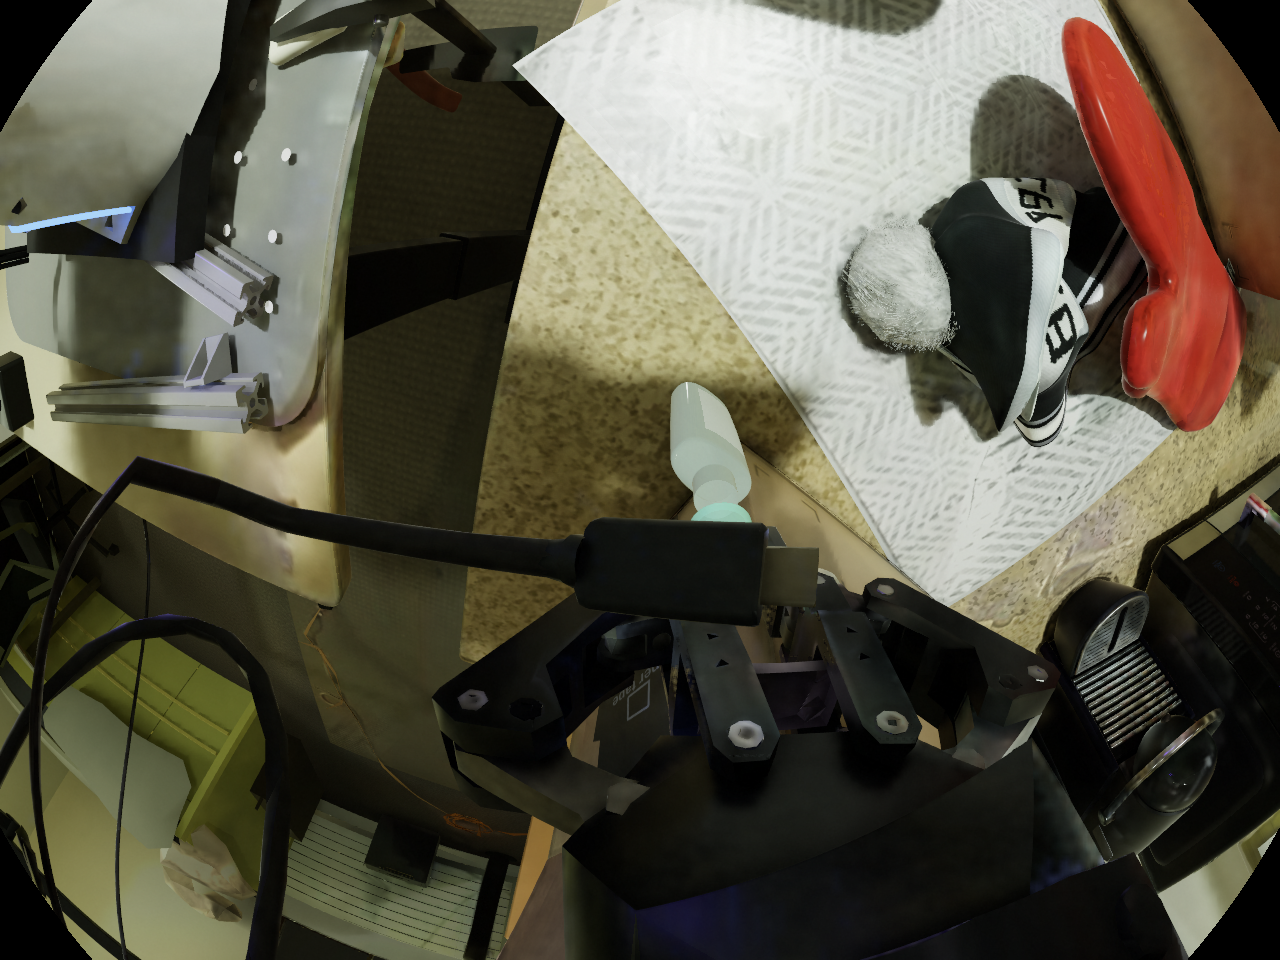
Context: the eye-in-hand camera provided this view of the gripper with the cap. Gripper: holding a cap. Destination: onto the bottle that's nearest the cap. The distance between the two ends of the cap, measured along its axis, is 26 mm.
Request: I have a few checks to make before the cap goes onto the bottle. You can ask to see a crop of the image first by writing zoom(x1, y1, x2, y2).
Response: zoom(670, 440, 800, 570)
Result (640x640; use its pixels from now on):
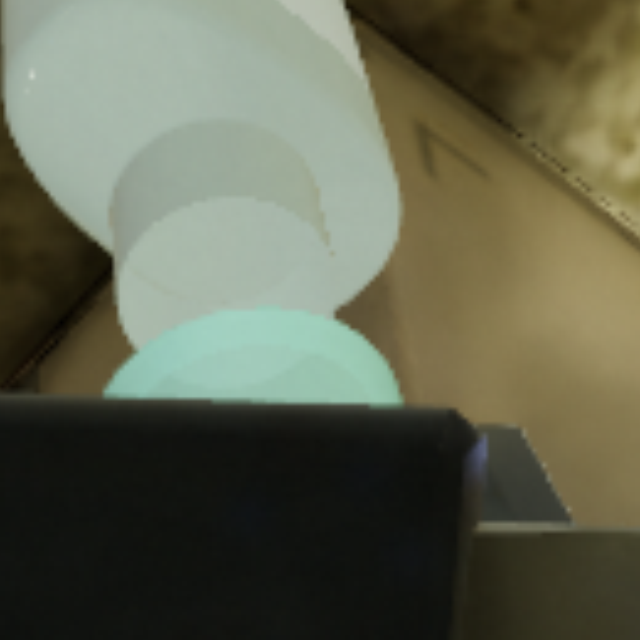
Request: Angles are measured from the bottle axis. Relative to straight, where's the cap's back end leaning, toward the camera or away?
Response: It's leaning away from the camera.
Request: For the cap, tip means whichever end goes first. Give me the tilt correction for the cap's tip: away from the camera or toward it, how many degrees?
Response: Away from the camera, 9°
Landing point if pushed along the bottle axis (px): (228, 296)
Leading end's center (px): (247, 422)
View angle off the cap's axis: 43 deg
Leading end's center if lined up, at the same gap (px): (247, 420)
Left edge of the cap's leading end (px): (95, 447)
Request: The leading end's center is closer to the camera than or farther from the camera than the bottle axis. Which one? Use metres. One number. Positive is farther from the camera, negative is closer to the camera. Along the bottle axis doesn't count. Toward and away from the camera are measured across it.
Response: 0.0002
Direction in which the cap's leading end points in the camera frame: [0.01, -0.61, 0.80]
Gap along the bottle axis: 0.0178 m
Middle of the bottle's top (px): (228, 294)
